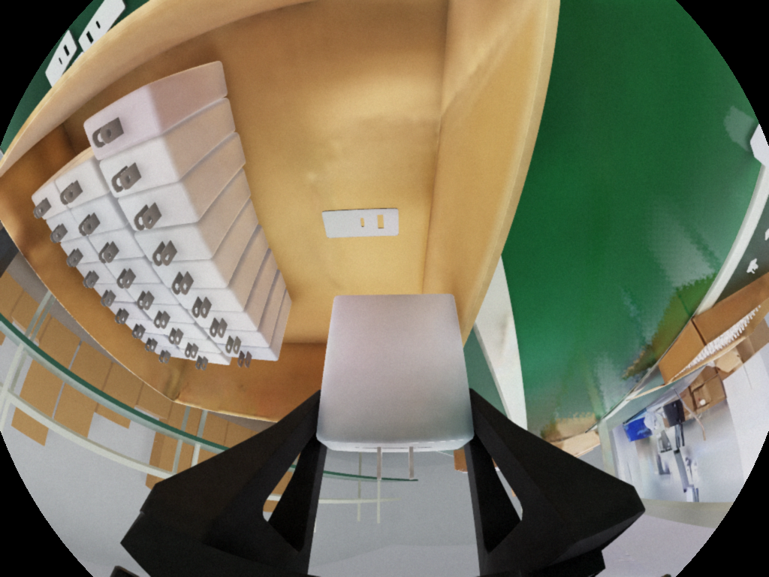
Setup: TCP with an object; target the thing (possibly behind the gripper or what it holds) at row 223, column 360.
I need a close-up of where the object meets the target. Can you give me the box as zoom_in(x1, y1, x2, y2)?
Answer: zoom_in(250, 120, 650, 520)
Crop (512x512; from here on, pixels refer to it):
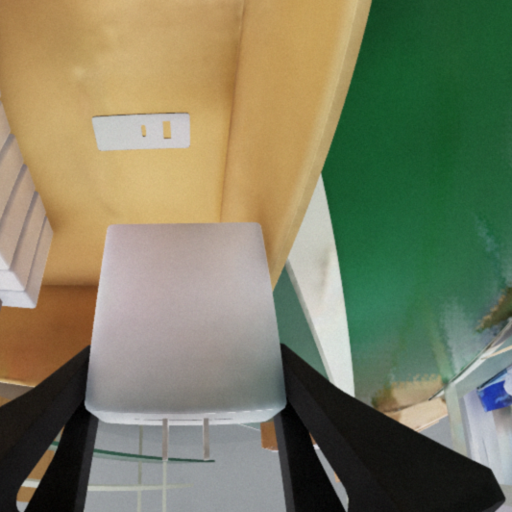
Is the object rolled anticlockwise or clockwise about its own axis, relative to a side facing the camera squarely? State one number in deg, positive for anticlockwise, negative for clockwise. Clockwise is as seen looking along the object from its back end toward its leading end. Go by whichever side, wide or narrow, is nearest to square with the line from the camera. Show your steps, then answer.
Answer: Across its leading end, its midline runs from [111, 245] to [256, 243]
Square to the camera, that would run from [111, 245] to [256, 243]
So it's rolled about 0°
Answer: 0
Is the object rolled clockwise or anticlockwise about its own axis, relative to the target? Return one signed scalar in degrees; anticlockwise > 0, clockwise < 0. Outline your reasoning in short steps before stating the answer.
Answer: Across its leading end, its midline runs from [111, 245] to [256, 243]
Matched to the target, that would run from [111, 245] to [256, 243]
So it's rolled about 0°
Answer: 0
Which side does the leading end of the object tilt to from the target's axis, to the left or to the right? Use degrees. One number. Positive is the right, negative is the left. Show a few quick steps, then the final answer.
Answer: Leading end at [184, 245]
50 mm back along its center line: [185, 381]
If it were straight, that would be at [186, 381]
The difference has a component of 0.8 px to the left
At about 3.38 px/mm, that's 0.8 / 3.38 = 0.2 mm
Its back end leans asin(0.2 / 50) = 0° that way
Answer: 0
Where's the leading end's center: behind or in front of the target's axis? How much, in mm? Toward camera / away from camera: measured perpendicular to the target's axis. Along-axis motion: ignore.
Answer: 8.0 mm in front
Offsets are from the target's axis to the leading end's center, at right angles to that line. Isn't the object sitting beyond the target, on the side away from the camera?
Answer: No
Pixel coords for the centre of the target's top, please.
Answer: [141, 132]
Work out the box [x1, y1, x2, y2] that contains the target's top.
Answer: [90, 112, 190, 151]
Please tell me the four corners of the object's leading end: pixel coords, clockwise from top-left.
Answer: [105, 223], [262, 221], [252, 262], [117, 264]
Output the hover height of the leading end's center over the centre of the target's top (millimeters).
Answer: 77.3
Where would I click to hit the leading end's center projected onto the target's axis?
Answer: [128, 255]
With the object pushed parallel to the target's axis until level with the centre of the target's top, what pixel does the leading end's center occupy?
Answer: [181, 121]
